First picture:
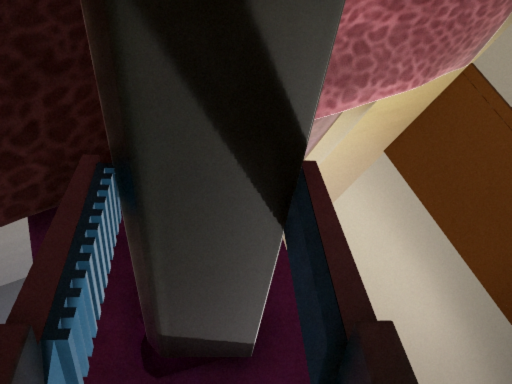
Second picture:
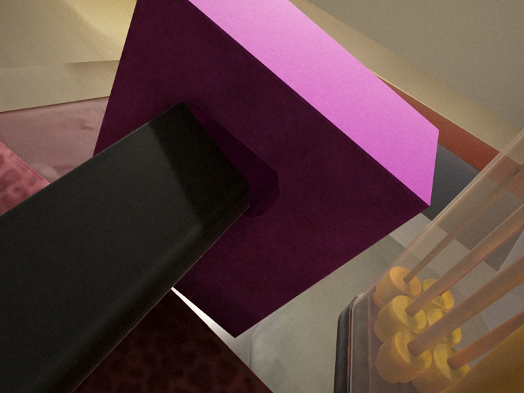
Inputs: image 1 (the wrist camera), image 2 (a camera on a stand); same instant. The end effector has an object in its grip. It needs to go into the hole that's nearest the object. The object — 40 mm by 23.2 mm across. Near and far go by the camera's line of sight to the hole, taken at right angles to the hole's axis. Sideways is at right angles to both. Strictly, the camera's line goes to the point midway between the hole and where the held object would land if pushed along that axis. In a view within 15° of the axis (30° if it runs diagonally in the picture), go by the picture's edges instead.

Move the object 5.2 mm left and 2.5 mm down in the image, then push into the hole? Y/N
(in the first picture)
No. Tilt the object's back end 13.2 degrees down in the image, pivoting on its leading end. Turn it 15.1 degrees counterclockwise, as seen from its back end. Then make that move, and slide it straight in.
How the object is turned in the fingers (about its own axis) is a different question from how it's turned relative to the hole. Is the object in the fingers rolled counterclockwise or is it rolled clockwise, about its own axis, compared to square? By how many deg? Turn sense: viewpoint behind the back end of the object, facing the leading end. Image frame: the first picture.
clockwise, 0.2 degrees
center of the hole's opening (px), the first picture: (185, 336)
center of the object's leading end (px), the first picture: (199, 328)
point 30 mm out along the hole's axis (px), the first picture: (184, 323)
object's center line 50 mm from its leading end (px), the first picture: (201, 265)
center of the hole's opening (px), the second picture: (227, 167)
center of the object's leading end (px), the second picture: (207, 163)
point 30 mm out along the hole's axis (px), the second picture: (175, 216)
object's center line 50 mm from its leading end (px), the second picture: (82, 268)
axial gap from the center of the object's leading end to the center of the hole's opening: 3.9 mm
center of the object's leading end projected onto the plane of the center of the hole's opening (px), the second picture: (213, 158)
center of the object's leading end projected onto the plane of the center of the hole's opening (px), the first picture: (199, 329)
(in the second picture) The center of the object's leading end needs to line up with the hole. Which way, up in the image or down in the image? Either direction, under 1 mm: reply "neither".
down
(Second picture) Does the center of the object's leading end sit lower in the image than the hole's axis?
no
